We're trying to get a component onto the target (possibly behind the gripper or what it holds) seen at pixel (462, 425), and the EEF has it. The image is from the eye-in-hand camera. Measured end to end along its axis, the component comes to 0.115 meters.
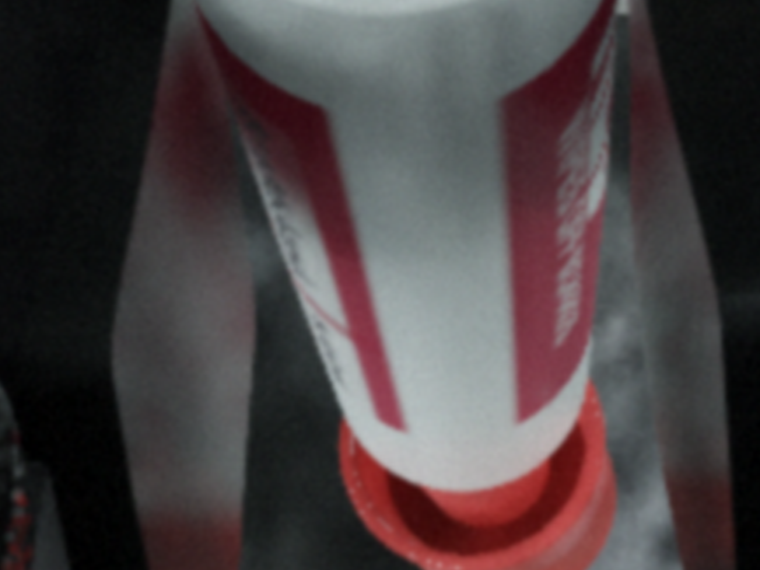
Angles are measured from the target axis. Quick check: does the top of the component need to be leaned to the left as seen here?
Yes.

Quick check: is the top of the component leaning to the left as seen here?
No.

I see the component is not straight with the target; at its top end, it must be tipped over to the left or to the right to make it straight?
It must be tipped to the left.

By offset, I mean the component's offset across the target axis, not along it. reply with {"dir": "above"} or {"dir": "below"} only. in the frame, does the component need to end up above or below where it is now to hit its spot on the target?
{"dir": "below"}

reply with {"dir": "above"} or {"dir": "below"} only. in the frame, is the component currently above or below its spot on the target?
{"dir": "above"}

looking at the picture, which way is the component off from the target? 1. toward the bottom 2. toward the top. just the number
2
